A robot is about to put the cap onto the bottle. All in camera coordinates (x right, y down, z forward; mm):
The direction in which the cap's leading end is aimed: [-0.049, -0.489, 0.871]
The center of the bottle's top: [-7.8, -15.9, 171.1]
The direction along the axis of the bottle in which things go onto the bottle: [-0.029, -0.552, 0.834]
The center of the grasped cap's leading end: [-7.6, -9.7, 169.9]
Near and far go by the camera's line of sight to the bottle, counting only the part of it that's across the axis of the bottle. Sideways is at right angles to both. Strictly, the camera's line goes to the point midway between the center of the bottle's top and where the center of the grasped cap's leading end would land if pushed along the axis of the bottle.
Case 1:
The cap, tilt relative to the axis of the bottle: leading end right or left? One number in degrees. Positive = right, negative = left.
-1
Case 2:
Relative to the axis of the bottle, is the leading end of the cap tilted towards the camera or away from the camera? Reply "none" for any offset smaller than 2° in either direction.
away
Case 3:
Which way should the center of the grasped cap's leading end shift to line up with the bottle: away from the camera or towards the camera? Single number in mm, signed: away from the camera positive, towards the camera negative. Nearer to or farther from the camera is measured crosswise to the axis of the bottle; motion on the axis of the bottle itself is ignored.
-5
